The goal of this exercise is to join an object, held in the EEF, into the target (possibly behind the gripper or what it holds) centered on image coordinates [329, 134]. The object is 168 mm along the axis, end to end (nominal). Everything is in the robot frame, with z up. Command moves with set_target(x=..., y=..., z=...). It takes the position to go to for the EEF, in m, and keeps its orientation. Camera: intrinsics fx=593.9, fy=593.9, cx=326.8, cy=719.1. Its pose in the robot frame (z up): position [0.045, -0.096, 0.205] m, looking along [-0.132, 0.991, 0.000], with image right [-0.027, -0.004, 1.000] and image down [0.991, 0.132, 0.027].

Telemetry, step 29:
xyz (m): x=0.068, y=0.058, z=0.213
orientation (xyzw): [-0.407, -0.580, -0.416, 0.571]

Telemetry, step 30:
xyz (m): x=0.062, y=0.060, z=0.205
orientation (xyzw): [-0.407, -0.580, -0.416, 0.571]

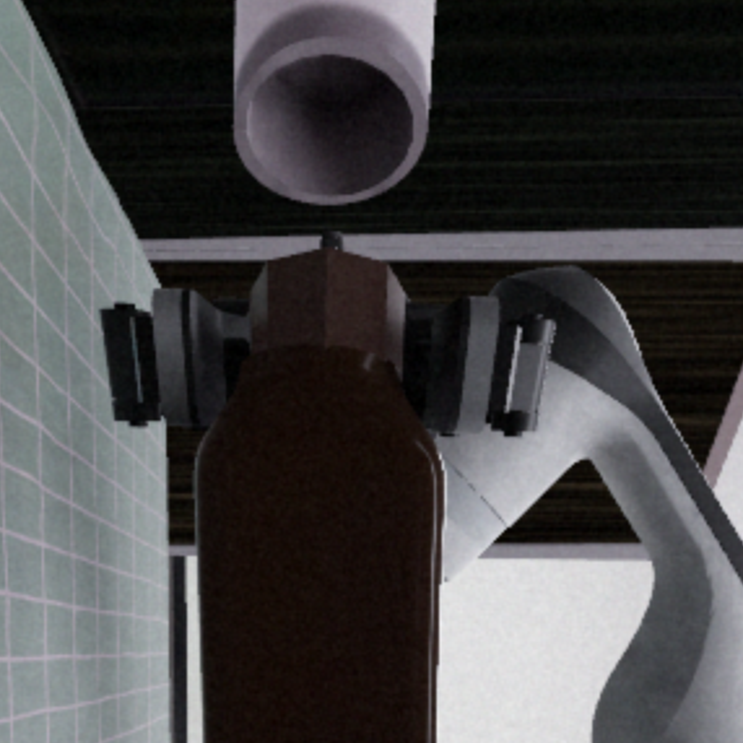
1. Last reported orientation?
[-0.407, -0.580, -0.416, 0.571]
